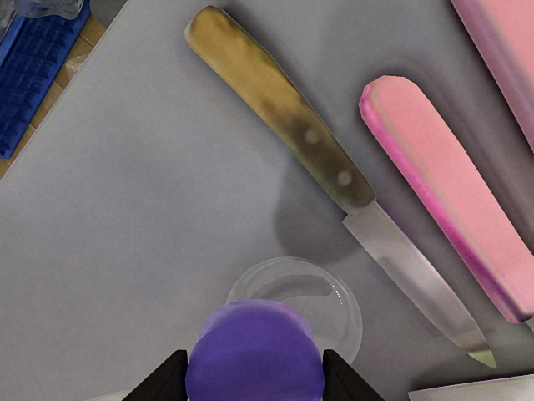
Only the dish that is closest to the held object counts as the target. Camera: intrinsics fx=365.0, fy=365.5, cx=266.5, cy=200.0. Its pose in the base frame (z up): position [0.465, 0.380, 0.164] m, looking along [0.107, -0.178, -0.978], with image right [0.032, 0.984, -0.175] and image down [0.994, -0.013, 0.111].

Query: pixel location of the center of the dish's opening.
(291, 324)
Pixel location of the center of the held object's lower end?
(255, 339)
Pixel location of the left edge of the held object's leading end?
(199, 332)
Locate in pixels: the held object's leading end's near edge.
(273, 300)
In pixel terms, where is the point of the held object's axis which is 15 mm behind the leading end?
(255, 381)
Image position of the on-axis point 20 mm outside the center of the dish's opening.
(285, 347)
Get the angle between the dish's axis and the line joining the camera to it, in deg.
26°
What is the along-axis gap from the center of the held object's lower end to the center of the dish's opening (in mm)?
37.6 mm
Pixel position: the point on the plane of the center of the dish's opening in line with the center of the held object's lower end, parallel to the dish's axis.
(273, 297)
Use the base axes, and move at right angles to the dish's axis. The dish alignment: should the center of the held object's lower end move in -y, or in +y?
+y
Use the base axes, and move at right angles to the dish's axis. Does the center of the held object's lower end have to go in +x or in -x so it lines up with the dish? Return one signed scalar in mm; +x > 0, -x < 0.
11.5
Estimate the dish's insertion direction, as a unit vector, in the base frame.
[0.00, 0.00, -1.00]
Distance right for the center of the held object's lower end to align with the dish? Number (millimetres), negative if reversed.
10.6
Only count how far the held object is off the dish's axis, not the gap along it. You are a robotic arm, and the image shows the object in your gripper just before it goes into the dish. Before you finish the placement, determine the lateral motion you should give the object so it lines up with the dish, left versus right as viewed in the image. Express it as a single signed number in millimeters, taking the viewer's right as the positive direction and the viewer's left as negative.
+10.6 mm
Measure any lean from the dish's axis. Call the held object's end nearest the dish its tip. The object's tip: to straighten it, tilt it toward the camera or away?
Away, by 20°.
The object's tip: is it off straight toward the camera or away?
Toward, by 20°.
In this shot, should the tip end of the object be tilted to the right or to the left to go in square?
It should be tilted to the right.
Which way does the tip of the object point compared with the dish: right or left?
Left
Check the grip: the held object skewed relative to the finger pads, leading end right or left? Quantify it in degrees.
0°
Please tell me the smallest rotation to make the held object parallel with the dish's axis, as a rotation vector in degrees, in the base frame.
[9, -24, 0]
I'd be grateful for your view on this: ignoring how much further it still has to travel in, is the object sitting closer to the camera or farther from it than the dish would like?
closer
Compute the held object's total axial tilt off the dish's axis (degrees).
25°
